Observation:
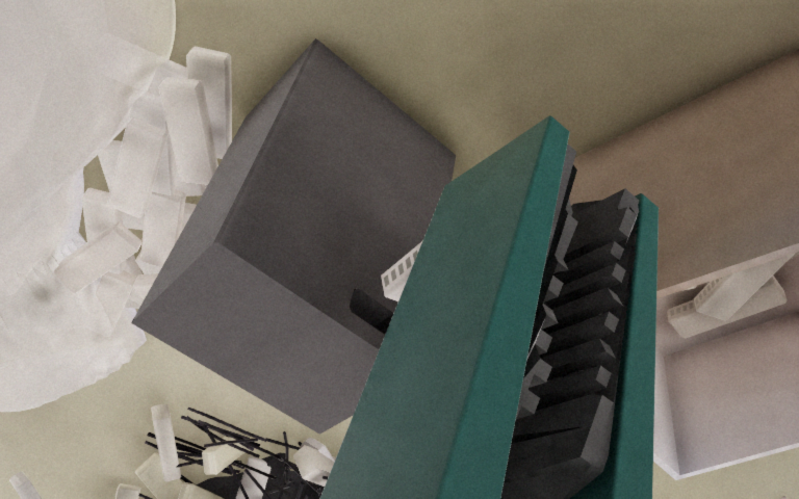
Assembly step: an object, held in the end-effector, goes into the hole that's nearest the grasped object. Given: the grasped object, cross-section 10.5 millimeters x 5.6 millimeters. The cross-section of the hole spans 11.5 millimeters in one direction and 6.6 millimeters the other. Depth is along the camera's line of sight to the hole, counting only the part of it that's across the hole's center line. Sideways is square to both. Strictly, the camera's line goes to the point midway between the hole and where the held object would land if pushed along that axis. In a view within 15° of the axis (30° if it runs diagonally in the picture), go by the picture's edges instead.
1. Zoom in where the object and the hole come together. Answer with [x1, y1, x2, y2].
[270, 270, 450, 450]
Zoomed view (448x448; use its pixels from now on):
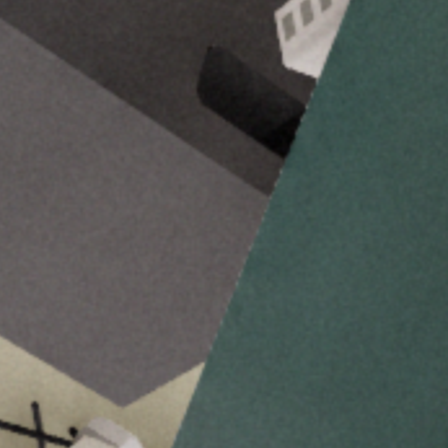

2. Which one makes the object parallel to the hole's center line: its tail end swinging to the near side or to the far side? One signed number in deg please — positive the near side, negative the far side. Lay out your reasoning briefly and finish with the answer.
If it were straight, the object would be seen about 52° from end-on
It's seen about 56° from end-on
Its tail end leans 56 - 52 = 4° to the far side, so its leading end points to the near side
So: 4

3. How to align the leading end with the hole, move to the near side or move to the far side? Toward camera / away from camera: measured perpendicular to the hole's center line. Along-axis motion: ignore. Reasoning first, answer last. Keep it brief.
Leading end at [324, 59], hole at [255, 105]
Gap along the axis ≈ 12.6 mm
Pushed straight in, it lands at [222, 129]
Its miss has a component of 41.1 px to the near side
Scale that way ≈ 8.21 px/mm
Offset = 41.1 / 8.21 = 5.0 mm
So: Far side

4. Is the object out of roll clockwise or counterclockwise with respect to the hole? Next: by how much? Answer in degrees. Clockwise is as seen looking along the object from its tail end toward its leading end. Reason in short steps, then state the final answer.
Across its leading end, its midline runs from [318, 30] to [330, 90]
Matched to the hole, that would run from [327, 35] to [321, 85]
So it's rolled about 19° counterclockwise
So: 19 deg counterclockwise

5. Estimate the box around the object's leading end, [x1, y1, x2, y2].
[266, 9, 380, 108]

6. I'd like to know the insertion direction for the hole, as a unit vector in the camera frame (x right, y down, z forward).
[-0.65, 0.48, 0.59]

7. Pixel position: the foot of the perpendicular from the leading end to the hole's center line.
[356, 36]
